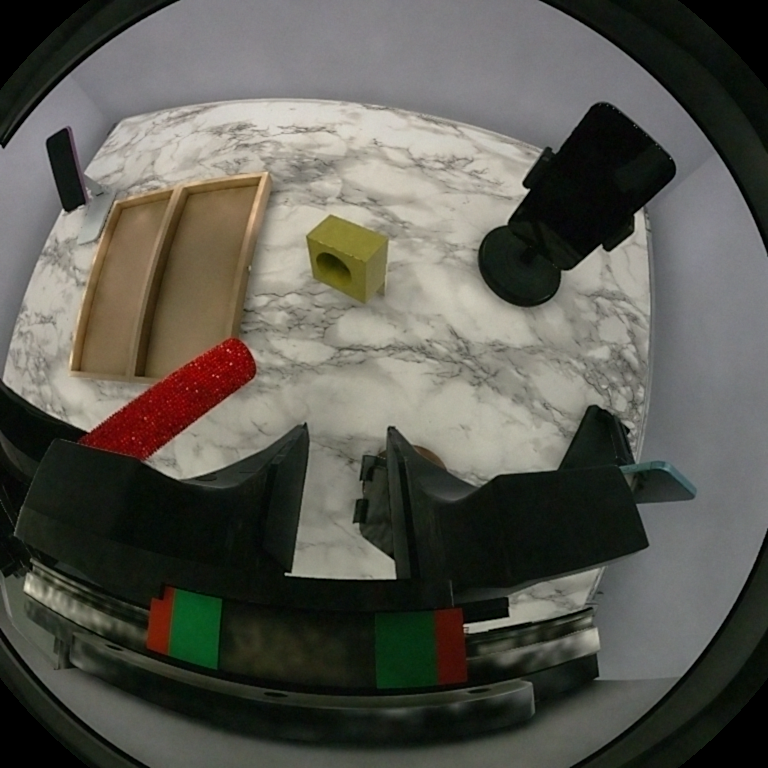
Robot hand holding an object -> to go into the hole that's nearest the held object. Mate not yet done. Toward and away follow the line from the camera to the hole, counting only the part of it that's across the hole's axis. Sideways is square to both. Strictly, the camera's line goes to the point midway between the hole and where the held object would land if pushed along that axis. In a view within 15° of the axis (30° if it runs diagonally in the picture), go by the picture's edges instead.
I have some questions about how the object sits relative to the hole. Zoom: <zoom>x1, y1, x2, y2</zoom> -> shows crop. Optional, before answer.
<zoom>100, 190, 460, 550</zoom>
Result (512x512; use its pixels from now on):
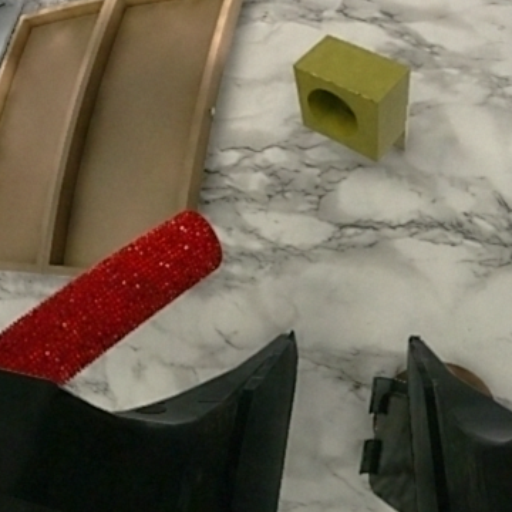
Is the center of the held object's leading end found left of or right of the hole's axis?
Left
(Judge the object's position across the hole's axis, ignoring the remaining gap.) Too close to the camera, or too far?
Too far.
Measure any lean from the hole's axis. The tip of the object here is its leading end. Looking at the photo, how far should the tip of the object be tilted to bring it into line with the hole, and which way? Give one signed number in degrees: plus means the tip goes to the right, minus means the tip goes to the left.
-16°
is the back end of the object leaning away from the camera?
no
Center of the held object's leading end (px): [202, 238]
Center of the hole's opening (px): [332, 113]
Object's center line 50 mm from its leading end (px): [134, 283]
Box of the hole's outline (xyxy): [307, 88, 358, 136]
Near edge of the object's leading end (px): [214, 227]
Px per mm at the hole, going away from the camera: 0.8
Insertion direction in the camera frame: [0.52, -0.78, 0.36]
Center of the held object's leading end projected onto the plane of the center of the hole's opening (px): [316, 110]
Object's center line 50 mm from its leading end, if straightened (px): [149, 306]
